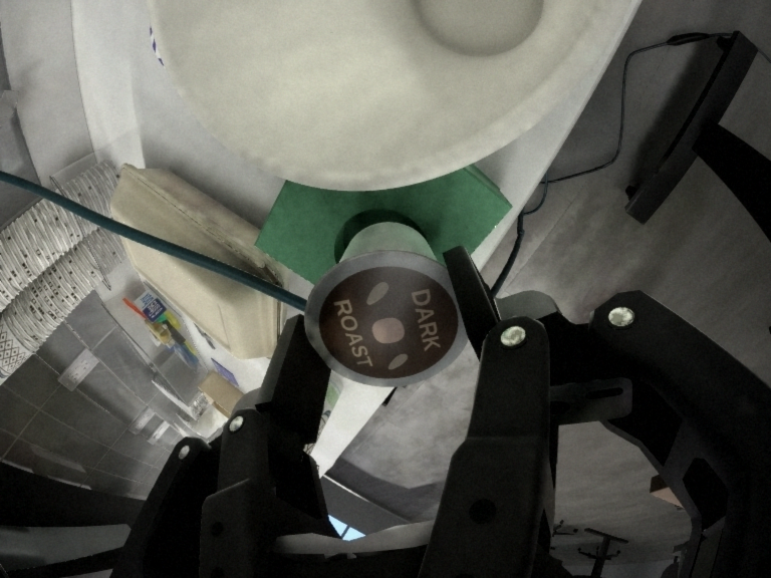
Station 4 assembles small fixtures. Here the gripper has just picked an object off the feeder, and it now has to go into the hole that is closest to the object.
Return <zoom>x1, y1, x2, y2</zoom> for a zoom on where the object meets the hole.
<zoom>250, 180, 480, 410</zoom>
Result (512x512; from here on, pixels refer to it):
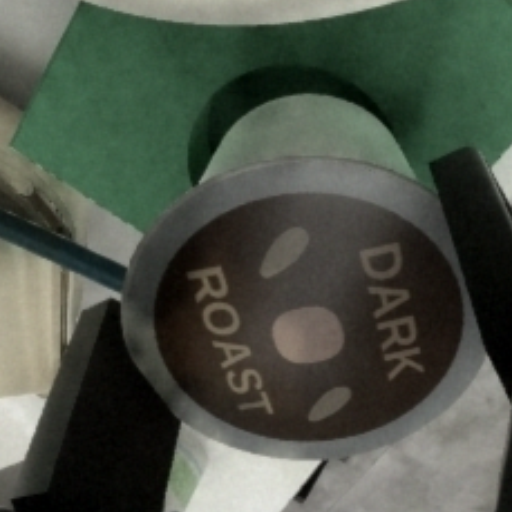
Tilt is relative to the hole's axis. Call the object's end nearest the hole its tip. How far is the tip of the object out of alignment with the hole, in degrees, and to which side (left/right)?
7 degrees, left
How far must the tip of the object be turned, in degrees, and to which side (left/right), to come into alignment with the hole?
7 degrees, right
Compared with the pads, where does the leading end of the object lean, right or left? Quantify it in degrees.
1° left
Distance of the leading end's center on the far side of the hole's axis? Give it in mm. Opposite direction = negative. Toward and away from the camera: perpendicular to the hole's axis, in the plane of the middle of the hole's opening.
-1.4
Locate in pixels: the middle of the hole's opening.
[292, 168]
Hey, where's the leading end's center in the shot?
[308, 187]
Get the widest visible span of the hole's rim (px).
214
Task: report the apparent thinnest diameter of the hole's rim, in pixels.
194
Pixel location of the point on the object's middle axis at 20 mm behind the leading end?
[308, 241]
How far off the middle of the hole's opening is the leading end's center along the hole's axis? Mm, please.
8.3 mm
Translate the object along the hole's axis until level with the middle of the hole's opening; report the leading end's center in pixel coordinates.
[313, 169]
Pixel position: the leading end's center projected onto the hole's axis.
[285, 186]
